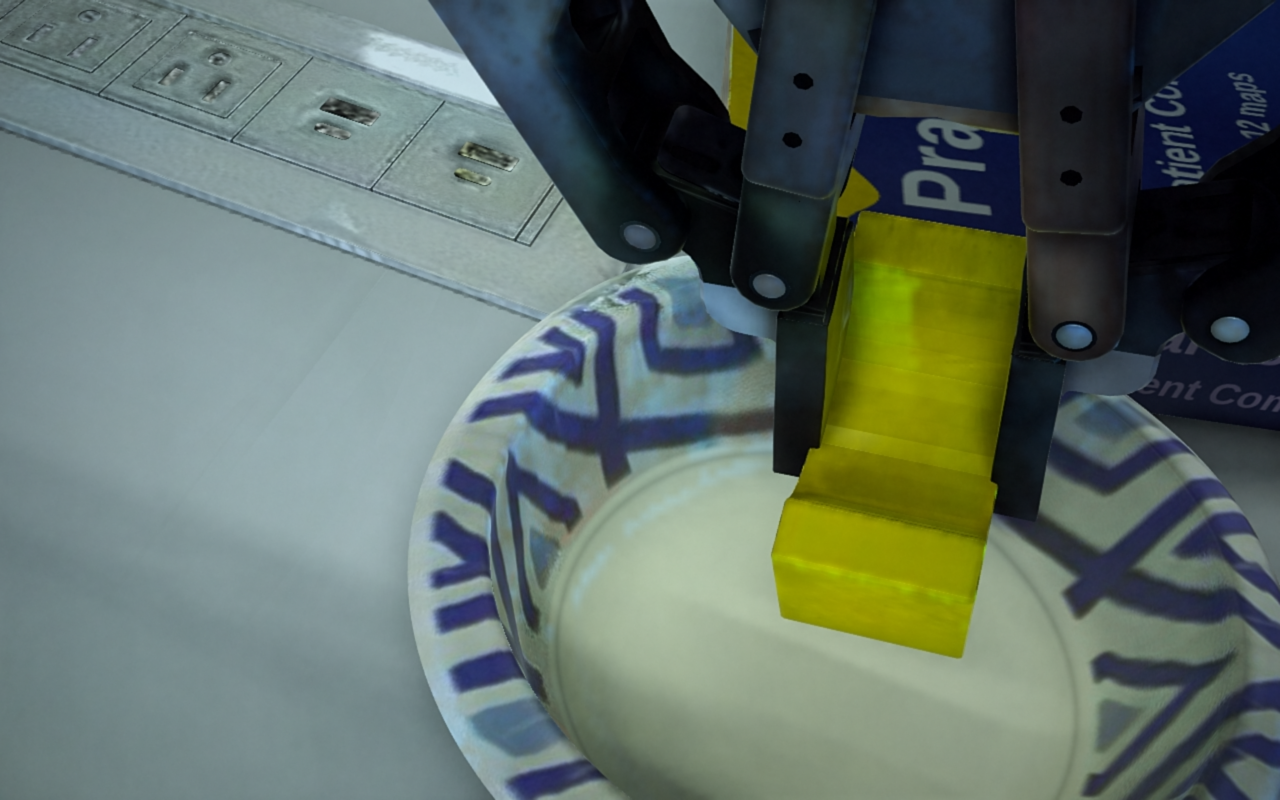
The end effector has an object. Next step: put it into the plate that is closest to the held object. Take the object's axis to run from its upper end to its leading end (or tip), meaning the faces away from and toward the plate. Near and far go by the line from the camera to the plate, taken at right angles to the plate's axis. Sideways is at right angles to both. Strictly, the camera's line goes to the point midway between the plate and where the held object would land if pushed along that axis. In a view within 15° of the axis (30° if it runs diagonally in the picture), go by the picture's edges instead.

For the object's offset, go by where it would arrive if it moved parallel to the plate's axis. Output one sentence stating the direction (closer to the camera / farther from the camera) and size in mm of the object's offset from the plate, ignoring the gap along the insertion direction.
The object is 5 mm farther from the camera.
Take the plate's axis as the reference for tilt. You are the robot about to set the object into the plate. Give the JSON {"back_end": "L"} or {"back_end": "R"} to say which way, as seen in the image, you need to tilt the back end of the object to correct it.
{"back_end": "R"}
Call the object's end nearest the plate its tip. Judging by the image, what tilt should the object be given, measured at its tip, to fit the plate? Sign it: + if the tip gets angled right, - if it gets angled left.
-6°
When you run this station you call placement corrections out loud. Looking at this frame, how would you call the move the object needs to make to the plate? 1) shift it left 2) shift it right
1
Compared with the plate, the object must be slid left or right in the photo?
Left
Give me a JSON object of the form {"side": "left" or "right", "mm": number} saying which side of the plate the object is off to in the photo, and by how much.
{"side": "right", "mm": 3}
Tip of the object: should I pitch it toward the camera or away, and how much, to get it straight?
Toward, 21°
